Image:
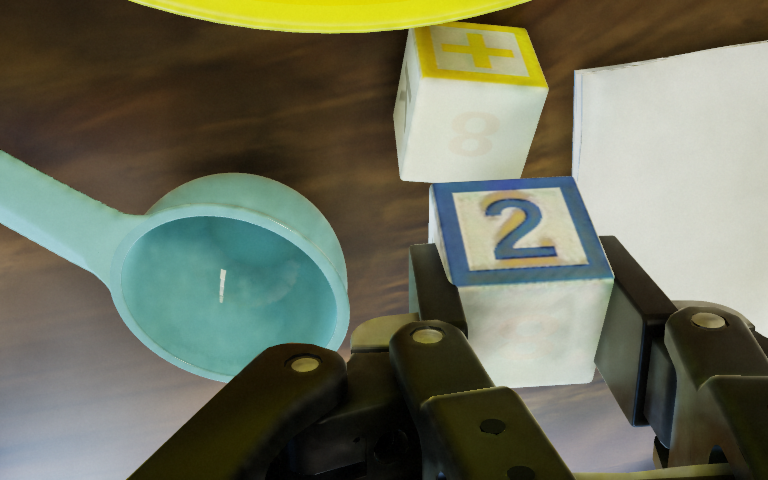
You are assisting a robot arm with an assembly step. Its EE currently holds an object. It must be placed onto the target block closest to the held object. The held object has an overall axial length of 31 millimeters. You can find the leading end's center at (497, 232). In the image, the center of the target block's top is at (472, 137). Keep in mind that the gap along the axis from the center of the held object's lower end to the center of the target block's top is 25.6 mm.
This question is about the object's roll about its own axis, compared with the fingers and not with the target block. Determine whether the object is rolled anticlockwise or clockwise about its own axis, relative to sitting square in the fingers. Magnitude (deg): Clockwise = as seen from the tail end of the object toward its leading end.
1° anticlockwise
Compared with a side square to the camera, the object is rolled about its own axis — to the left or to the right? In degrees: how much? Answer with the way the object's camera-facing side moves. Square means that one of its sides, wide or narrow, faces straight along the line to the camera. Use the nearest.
14° right
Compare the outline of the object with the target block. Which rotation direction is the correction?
Clockwise
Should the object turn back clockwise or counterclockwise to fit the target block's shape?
clockwise
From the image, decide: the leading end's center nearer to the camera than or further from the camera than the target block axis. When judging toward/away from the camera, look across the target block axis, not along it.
further
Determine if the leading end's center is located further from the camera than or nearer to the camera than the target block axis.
further
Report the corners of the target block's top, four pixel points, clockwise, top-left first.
(419, 76), (551, 87), (518, 191), (399, 182)
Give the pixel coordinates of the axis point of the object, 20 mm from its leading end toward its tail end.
(514, 299)
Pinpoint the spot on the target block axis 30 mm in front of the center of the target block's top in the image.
(492, 222)
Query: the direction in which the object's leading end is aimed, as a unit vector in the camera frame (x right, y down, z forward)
[-0.07, -0.67, 0.74]
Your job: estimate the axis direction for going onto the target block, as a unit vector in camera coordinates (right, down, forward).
[-0.06, -0.68, 0.73]
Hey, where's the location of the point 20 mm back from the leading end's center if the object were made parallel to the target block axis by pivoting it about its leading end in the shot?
(513, 300)
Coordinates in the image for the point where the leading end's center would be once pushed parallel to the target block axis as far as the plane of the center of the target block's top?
(479, 159)
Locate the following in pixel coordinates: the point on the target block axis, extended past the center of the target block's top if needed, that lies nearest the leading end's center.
(489, 208)
